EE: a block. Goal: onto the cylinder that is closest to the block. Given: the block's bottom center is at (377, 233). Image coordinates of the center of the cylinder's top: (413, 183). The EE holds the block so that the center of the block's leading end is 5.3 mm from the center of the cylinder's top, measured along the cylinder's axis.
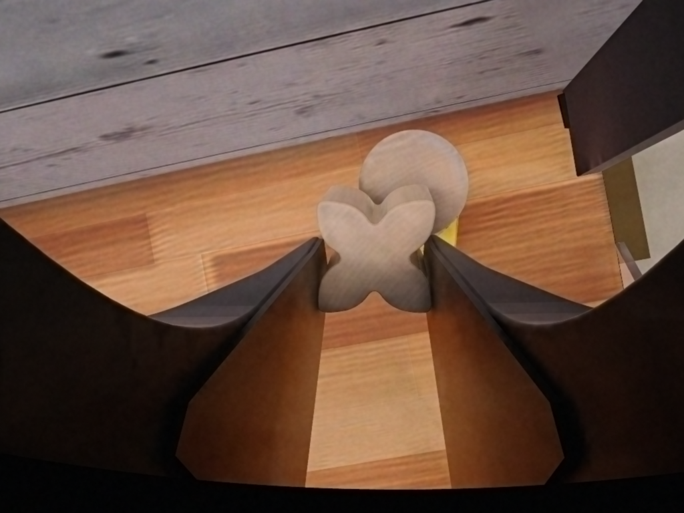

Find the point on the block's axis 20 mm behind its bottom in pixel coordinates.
(375, 253)

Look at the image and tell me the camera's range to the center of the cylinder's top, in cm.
14.9 cm

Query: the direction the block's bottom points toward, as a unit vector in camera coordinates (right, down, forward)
[0.09, -0.25, 0.96]

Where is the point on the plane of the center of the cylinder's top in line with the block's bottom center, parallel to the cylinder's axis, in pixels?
(378, 234)

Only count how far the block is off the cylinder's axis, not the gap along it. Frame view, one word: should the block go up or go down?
up

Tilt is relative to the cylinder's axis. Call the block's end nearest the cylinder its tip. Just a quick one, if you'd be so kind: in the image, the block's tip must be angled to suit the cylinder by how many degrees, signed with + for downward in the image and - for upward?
+16.3°

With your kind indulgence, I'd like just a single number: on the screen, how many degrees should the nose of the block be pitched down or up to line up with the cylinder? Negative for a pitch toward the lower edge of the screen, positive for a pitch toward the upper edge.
-16.3°
